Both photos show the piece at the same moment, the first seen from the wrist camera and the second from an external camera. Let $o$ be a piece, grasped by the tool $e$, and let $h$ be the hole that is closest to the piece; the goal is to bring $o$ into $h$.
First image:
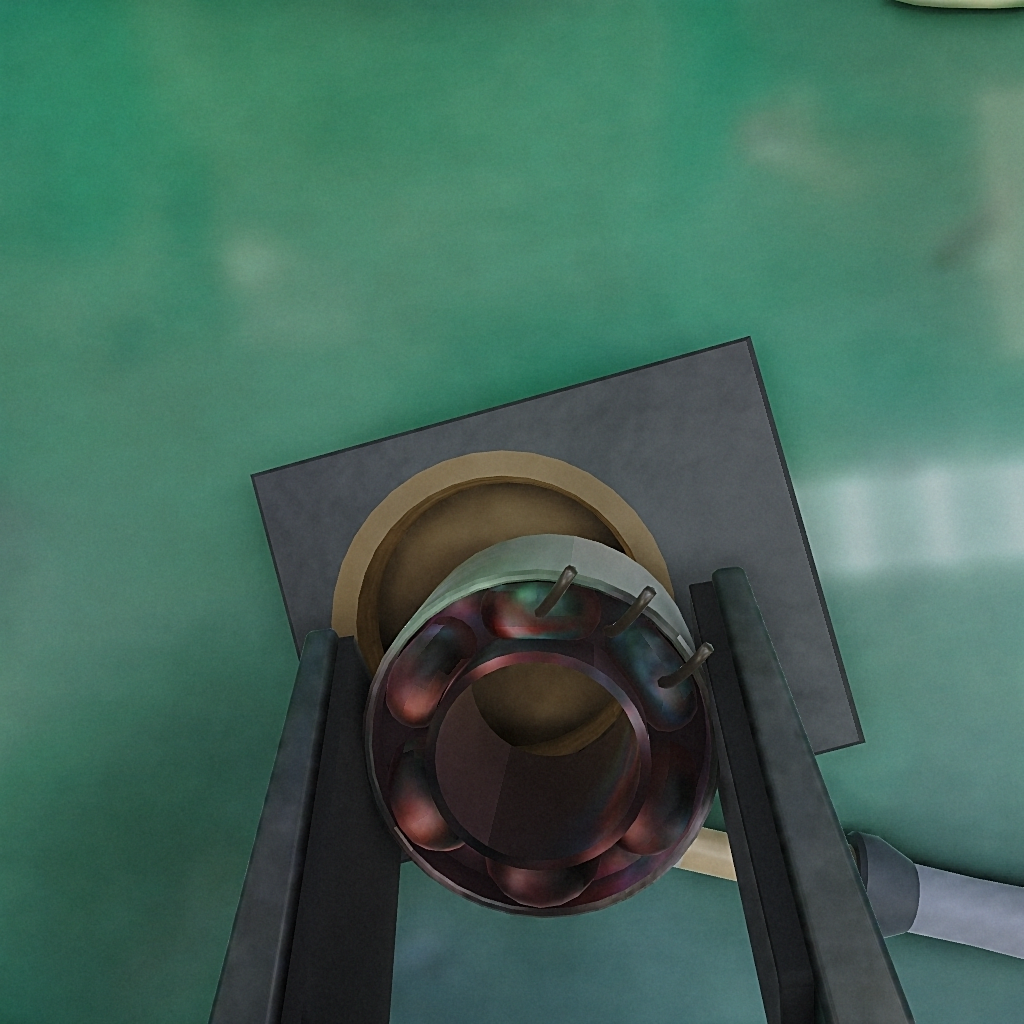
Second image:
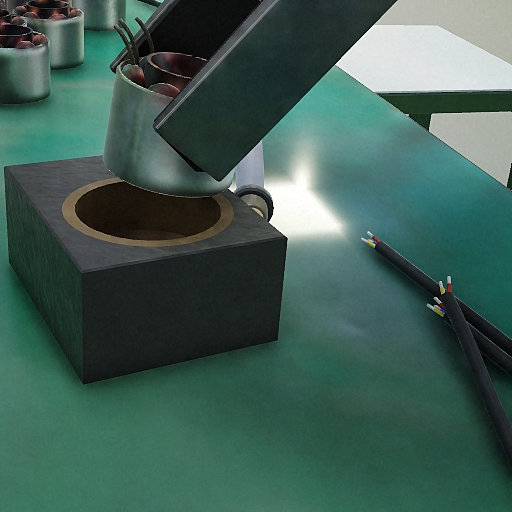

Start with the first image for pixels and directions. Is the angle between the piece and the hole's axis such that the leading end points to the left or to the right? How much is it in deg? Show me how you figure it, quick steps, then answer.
Leading end at [550, 676]
30 mm back along its center line: [540, 742]
If it were straight, that would be at [547, 708]
The difference has a component of 7.9 px to the left
At about 7.9 px/mm, that's 7.9 / 7.9 = 1.0 mm
Its rear end leans asin(1.0 / 30) = 2° that way, so its leading end points to the right
Answer: Right, 2°

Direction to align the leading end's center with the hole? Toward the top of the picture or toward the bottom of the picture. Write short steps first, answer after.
Leading end at [550, 676], hole at [502, 623]
Gap along the axis ≈ 11.0 mm
Pushed straight in, it lands at [551, 667]
Its miss has a component of 44.3 px toward the bottom of the picture
Scale that way ≈ 5.99 px/mm
Offset = 44.3 / 5.99 = 7.4 mm
Answer: Up

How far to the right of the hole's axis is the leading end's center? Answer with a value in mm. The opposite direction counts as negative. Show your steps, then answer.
Leading end at [550, 676], hole at [502, 623]
Gap along the axis ≈ 11.0 mm
Pushed straight in, it lands at [551, 667]
Its miss has a component of 48.5 px to the right
Scale that way ≈ 5.96 px/mm
Offset = 48.5 / 5.96 = 8.1 mm
Answer: 8.1

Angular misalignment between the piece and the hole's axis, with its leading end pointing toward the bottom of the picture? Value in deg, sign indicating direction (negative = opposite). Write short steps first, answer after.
Leading end at [550, 676]
30 mm back along its center line: [540, 742]
If it were straight, that would be at [547, 708]
The difference has a component of 34.3 px toward the bottom of the picture
At about 7.94 px/mm, that's 34.3 / 7.94 = 4.3 mm
Its rear end leans asin(4.3 / 30) = 8° that way, so its leading end points toward the top of the picture
Answer: -8
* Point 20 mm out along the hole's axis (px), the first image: [494, 634]
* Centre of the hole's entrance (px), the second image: [148, 208]
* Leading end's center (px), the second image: [168, 169]
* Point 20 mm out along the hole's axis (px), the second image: [150, 153]
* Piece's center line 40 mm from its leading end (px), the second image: [189, 57]
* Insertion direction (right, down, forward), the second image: [-0.07, 0.89, 0.45]
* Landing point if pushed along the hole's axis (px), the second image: [167, 198]

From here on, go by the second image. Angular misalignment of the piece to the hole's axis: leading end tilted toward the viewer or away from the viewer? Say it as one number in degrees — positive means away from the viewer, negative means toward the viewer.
1
